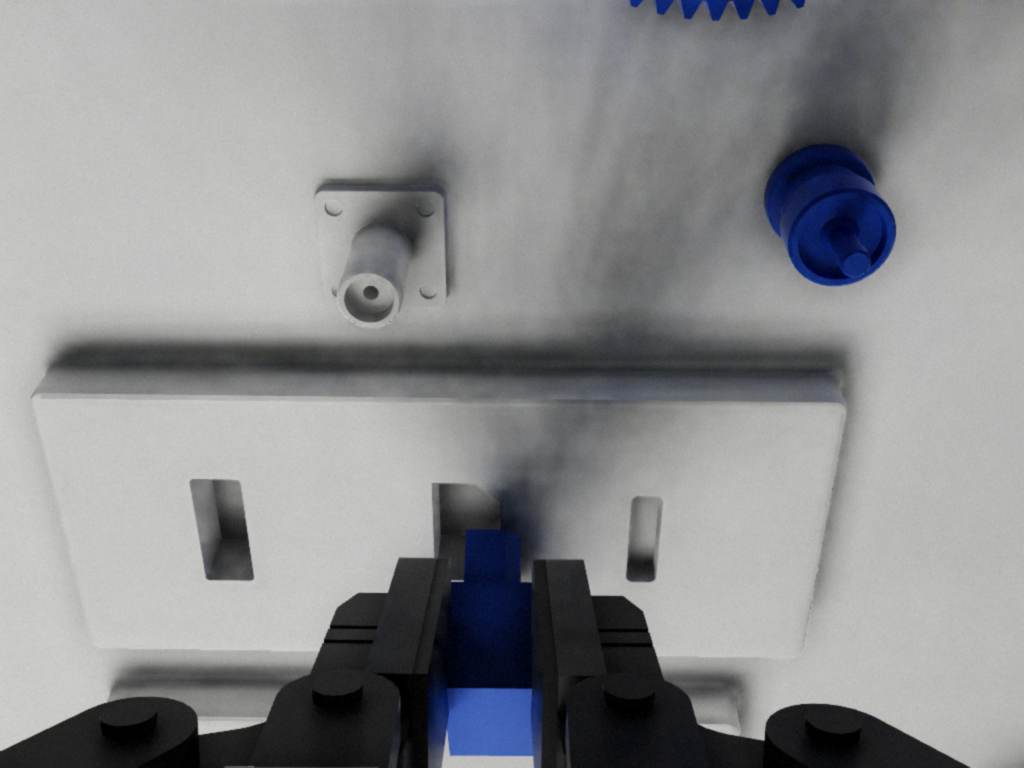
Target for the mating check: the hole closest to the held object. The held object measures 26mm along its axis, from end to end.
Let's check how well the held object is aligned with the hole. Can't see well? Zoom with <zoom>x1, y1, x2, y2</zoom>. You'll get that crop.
<zoom>310, 360, 710, 760</zoom>
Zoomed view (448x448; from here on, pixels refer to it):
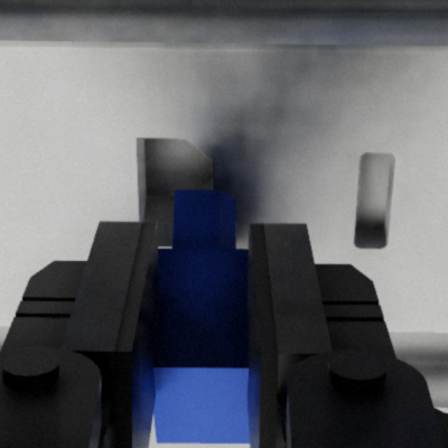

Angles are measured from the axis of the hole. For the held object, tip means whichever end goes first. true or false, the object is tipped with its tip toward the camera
true

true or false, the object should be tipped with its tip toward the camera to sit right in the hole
false

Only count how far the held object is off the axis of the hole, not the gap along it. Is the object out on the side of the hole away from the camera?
Yes

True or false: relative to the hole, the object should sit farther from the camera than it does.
False

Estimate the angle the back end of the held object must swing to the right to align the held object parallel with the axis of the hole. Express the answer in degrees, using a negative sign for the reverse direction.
-1

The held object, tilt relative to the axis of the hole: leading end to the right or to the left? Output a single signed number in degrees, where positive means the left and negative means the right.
1

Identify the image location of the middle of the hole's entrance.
[175, 194]

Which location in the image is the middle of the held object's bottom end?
[206, 224]

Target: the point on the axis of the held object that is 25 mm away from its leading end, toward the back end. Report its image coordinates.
[202, 397]

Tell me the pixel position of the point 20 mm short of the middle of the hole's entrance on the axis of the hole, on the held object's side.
[167, 297]

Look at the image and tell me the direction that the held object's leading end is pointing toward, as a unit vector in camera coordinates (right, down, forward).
[0.01, -0.75, 0.66]

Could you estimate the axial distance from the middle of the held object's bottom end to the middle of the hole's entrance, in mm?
2.9 mm

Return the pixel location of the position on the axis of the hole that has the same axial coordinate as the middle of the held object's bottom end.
[174, 207]

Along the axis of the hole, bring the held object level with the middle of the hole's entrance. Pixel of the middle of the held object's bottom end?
[207, 210]
